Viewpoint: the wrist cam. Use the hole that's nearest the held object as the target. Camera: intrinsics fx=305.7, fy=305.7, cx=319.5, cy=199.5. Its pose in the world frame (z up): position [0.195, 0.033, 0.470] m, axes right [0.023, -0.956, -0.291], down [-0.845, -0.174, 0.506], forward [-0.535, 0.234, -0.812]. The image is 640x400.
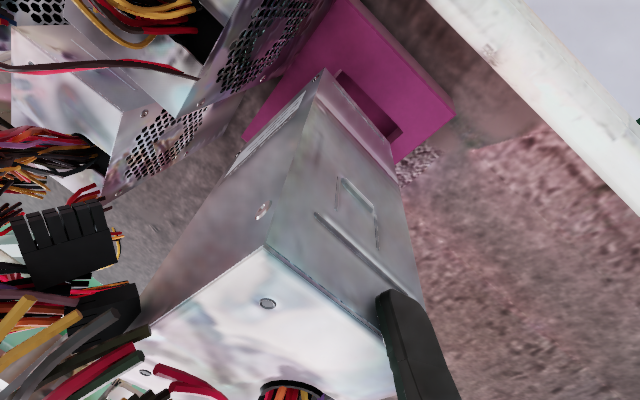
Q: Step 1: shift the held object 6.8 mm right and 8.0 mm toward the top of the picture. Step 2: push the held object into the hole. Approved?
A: No. That move goes the wrong way. Tilt the held object's back end 12° left and 4° toward the top of the picture, pivoting on its leading end. Turn it 7° counterclockwise, as seen from its back end. Shift the held object 6.8 mm right and 8.0 mm toward the bottom of the picture. Then slide it straight in.

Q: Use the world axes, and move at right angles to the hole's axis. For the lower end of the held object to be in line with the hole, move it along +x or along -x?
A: -x

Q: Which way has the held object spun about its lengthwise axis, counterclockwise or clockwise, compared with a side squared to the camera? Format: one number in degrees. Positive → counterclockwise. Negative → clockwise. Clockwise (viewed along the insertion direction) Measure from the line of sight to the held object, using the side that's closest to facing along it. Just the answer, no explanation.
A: -33

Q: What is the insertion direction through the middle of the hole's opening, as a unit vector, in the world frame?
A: [0.00, 0.00, -1.00]

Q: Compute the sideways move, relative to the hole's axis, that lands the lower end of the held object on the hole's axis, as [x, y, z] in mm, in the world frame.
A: [-7.8, -7.0, 0.0]
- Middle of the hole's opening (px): (334, 139)
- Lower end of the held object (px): (311, 146)
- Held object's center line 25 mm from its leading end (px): (307, 164)
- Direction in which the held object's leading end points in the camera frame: [0.09, -0.58, 0.81]
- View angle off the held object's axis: 27°
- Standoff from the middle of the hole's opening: 37.8 mm
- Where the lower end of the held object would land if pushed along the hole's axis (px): (326, 129)
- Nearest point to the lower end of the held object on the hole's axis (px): (321, 158)
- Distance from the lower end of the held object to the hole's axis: 10.5 mm
